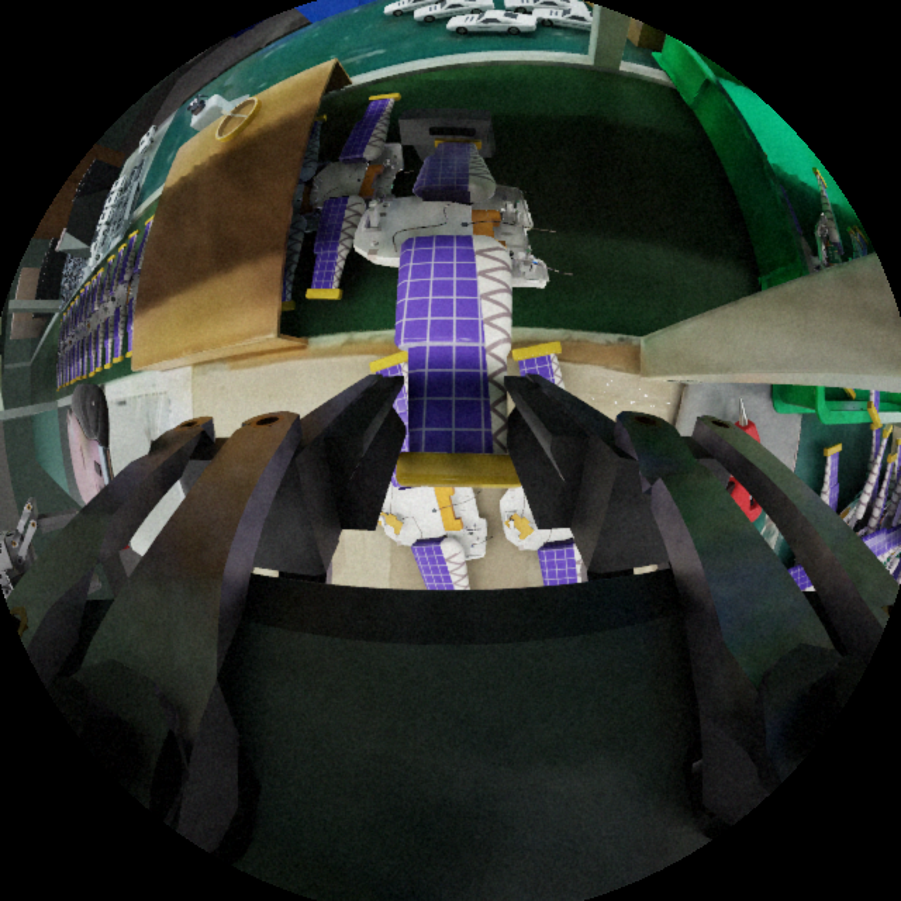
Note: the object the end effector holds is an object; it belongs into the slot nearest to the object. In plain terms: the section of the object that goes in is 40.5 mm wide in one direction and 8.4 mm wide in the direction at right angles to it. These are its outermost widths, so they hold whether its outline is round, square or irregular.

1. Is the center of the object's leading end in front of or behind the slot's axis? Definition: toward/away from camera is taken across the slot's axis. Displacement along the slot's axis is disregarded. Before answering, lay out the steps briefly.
Leading end at (457, 141), slot at (452, 131)
Gap along the axis ≈ 12.2 mm
Pushed straight in, it lands at (458, 136)
Its miss has a component of 4.4 px away from the viewer
Scale that way ≈ 0.87 px/mm
Offset = 4.4 / 0.87 = 5.1 mm
Final answer: behind
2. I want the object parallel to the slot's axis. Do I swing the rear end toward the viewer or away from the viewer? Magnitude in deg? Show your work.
Leading end at (457, 141)
50 mm back along its center line: (458, 158)
If it were straight, that would be at (453, 165)
The difference has a component of 7.1 px toward the viewer
At about 1.0 px/mm, that's 7.1 / 1.0 = 7.1 mm
Its rear end leans asin(7.1 / 50) = 8° that way, so its leading end points away from the viewer
Final answer: 8° away
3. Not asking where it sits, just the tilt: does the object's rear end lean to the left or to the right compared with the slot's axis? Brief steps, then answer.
Leading end at (457, 141)
50 mm back along its center line: (458, 158)
If it were straight, that would be at (453, 165)
The difference has a component of 3.1 px to the right
At about 1.3 px/mm, that's 3.1 / 1.3 = 2.4 mm
Its rear end leans asin(2.4 / 50) = 3° that way, so its leading end points to the left
Final answer: right
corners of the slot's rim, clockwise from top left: (428, 127), (475, 128), (475, 136), (429, 135)
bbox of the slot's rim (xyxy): [428, 127, 475, 136]
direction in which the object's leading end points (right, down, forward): [0.01, -0.95, 0.31]
